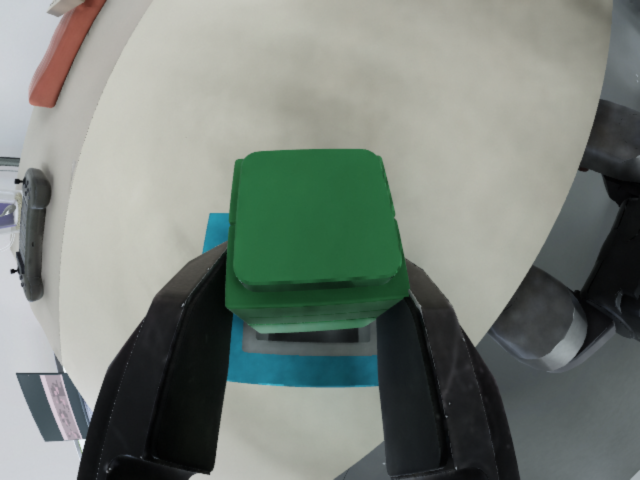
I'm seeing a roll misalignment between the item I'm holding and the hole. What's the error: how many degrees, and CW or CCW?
5.1° CCW

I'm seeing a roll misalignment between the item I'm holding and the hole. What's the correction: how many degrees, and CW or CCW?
5.1° CW

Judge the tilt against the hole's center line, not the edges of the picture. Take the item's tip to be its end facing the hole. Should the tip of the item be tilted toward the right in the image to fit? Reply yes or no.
yes

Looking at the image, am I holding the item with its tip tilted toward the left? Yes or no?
Yes

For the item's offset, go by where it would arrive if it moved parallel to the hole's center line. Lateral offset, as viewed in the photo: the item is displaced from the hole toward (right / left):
Left

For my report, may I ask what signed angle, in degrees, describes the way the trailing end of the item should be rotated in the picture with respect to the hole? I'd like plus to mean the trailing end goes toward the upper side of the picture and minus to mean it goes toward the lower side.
-2.3°

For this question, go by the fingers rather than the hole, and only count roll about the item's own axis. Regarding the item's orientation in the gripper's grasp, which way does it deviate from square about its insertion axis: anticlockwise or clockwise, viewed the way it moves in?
Anticlockwise

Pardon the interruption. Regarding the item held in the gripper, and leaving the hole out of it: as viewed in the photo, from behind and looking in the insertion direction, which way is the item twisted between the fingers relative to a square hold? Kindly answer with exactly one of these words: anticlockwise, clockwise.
anticlockwise

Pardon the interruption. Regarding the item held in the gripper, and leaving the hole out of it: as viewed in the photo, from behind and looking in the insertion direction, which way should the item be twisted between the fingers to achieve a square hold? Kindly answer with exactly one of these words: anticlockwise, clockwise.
clockwise
